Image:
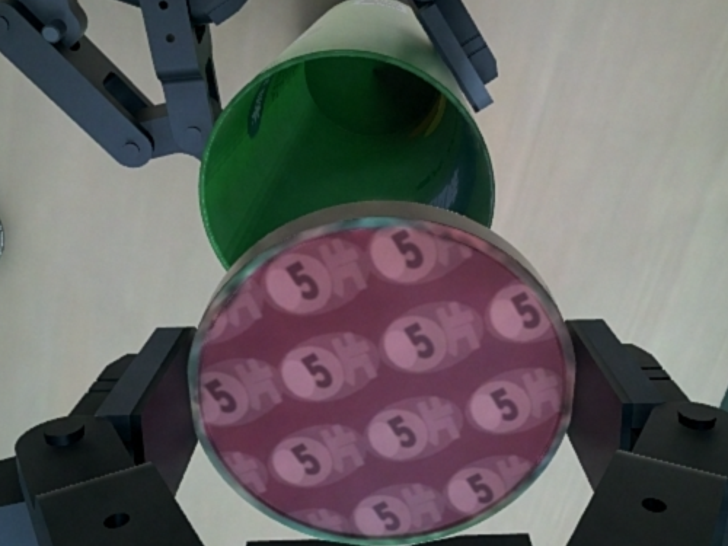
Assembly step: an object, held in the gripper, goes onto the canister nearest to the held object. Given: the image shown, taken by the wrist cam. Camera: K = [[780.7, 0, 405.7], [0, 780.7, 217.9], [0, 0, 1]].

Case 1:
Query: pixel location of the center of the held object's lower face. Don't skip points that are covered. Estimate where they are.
(383, 372)
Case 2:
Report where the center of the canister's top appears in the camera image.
(347, 200)
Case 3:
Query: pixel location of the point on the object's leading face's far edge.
(370, 518)
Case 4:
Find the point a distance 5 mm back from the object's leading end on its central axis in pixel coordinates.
(383, 387)
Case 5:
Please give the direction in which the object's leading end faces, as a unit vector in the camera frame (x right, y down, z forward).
[-0.03, -0.37, 0.93]
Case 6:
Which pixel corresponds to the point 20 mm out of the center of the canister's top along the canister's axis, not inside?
(342, 232)
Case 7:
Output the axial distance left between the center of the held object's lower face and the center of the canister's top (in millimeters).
35
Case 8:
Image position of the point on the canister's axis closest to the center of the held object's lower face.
(338, 261)
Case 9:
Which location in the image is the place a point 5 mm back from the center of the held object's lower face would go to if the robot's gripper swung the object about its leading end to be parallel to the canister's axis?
(382, 387)
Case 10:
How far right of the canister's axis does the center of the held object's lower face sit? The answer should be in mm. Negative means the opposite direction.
10
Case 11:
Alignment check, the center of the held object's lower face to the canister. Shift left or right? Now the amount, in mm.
10 mm left
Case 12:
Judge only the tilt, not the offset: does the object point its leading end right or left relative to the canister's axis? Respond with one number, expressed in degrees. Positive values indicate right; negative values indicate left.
-0.8
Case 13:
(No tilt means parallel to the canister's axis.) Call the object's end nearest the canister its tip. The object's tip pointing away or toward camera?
toward
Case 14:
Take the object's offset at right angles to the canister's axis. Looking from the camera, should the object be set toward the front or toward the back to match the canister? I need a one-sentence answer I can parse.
It should be set toward the front.
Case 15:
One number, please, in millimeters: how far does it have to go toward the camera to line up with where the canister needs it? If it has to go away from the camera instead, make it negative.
+22 mm
